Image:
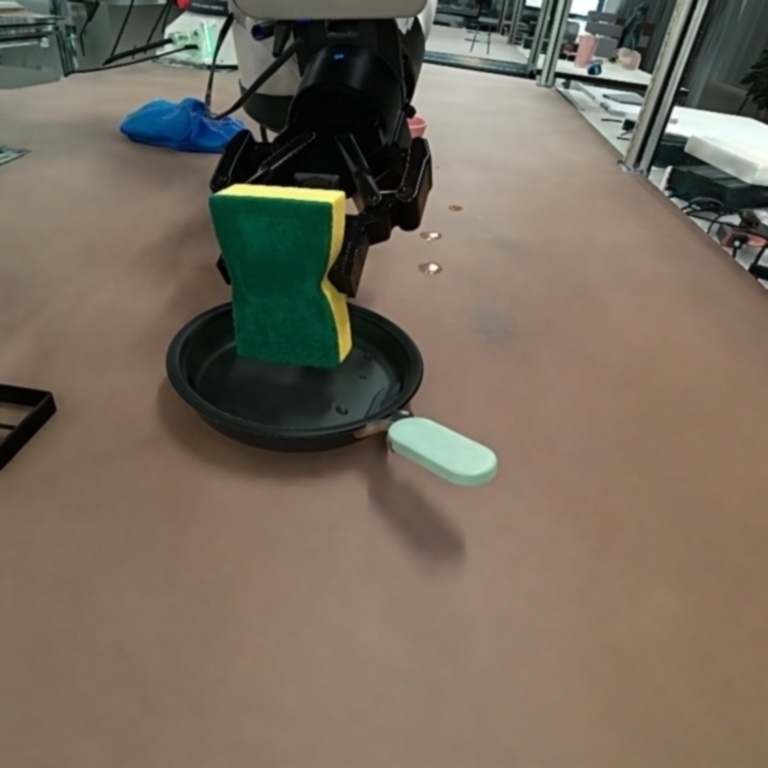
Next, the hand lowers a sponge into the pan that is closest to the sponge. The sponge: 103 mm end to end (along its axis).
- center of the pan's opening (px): [300, 351]
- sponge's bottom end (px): [289, 353]
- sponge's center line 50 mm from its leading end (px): [281, 281]
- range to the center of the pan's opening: 37.3 cm
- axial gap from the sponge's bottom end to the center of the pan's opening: 0.3 cm
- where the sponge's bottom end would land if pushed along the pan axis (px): [288, 358]
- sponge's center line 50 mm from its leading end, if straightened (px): [290, 283]
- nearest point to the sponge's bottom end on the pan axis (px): [300, 347]

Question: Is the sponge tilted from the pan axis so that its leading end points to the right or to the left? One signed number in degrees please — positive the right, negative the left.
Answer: 6

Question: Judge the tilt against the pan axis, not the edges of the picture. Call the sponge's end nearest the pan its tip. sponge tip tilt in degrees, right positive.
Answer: 6

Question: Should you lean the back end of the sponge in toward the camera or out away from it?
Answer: toward

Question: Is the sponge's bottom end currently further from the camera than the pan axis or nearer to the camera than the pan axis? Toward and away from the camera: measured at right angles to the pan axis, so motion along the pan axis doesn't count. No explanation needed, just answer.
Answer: nearer

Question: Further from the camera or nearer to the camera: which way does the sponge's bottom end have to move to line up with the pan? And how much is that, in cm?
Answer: further, 0.8 cm
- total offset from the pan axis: 1.1 cm
